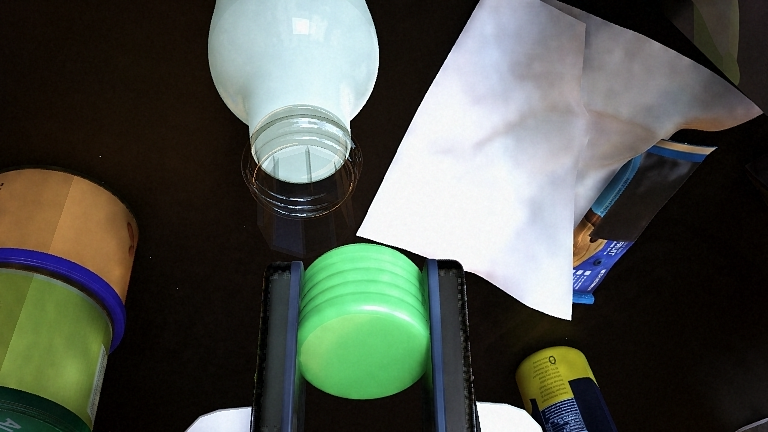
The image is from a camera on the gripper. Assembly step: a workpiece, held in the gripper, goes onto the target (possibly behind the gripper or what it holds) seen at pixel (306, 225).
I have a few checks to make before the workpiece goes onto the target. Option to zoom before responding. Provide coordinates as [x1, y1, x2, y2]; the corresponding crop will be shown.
[260, 80, 570, 390]
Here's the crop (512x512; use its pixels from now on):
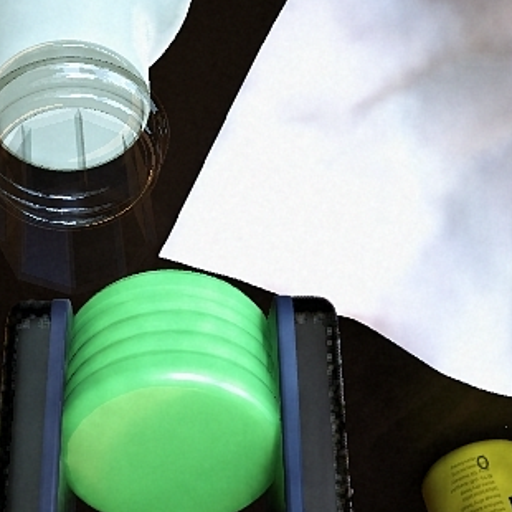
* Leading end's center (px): [169, 347]
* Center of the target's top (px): [77, 240]
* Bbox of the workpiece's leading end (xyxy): [64, 265, 274, 419]
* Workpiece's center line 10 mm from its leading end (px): [170, 408]
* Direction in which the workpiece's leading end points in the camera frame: [-0.03, -0.60, 0.80]
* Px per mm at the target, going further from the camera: 5.6
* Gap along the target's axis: 14.7 mm
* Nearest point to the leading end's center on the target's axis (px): [83, 328]

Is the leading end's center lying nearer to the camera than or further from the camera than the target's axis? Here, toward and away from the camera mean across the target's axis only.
Further

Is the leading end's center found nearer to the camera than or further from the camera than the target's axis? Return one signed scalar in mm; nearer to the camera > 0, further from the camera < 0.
-5.3

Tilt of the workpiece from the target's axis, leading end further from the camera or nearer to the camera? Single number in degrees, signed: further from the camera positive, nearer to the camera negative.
8
